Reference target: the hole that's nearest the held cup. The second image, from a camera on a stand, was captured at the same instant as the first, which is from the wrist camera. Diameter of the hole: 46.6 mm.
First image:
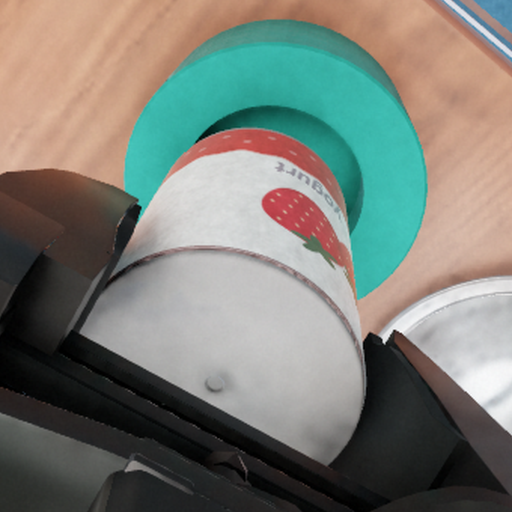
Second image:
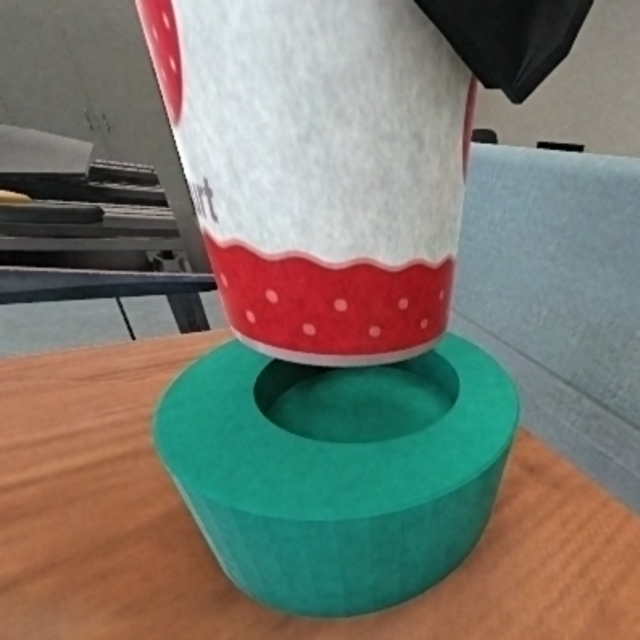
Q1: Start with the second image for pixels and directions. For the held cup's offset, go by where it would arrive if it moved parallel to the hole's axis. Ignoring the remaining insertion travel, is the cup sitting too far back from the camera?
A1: Yes.
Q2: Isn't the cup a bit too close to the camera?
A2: No
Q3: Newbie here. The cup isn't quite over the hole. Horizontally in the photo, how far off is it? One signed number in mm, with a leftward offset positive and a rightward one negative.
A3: +2.9 mm
